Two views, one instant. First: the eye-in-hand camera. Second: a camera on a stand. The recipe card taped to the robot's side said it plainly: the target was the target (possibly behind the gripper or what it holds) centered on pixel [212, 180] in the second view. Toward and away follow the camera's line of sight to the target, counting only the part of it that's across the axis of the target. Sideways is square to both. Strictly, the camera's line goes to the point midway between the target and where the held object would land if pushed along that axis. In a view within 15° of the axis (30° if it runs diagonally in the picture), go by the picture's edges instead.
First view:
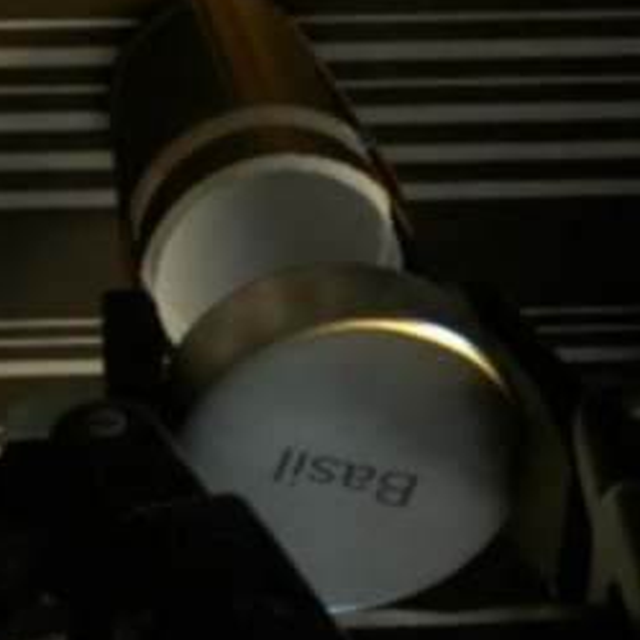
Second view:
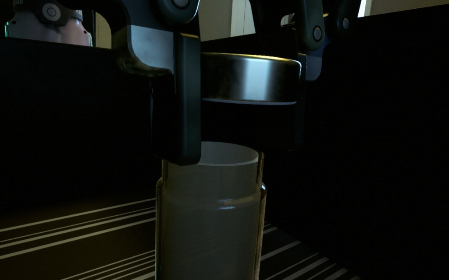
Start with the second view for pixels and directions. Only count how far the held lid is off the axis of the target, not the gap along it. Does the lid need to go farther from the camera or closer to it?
Farther from the camera, by 4 mm.
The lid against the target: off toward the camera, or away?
toward the camera
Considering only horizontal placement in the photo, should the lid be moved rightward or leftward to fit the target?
It should be moved leftward.
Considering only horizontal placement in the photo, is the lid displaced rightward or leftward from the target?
It's displaced rightward.
